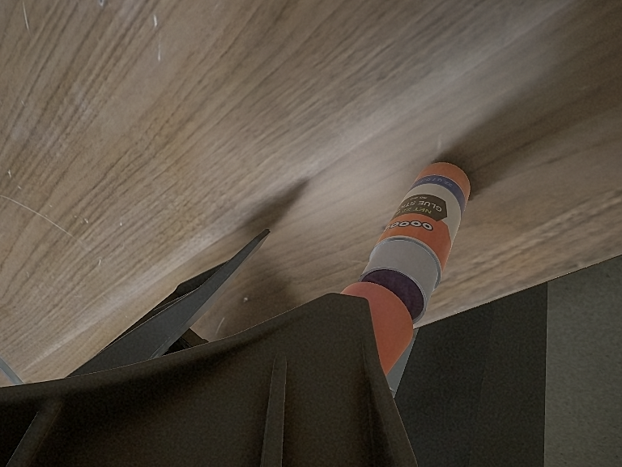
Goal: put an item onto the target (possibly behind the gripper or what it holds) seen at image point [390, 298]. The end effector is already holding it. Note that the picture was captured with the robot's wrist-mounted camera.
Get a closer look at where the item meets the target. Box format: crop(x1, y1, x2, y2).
crop(300, 230, 460, 390)
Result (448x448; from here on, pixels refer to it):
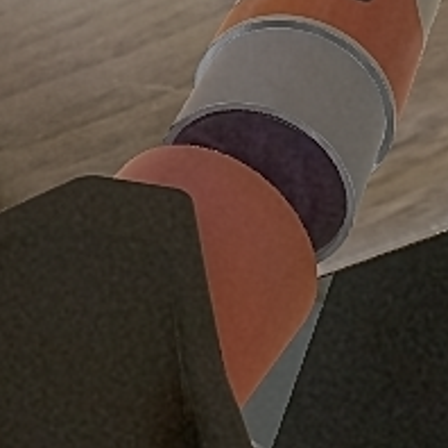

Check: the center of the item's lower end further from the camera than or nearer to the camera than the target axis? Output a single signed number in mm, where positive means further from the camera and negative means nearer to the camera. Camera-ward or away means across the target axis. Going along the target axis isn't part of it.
+3.1

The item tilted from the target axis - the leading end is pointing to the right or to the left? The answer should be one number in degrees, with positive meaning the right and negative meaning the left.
+10

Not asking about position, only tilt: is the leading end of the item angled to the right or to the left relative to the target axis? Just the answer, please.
right

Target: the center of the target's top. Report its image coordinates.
(252, 190)

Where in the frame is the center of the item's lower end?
(208, 247)

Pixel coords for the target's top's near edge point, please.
(289, 114)

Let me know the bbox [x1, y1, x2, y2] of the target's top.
[156, 102, 355, 274]

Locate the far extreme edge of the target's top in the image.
(219, 260)

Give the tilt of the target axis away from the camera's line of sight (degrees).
39

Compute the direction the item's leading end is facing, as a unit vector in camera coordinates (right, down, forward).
[0.54, -0.39, 0.74]

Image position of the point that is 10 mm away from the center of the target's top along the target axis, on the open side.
(229, 240)

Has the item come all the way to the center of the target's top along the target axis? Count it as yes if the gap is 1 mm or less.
no

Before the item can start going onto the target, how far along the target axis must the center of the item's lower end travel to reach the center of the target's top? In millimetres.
9.2 mm

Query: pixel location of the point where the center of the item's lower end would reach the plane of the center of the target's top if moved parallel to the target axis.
(230, 202)

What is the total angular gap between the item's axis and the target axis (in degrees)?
10
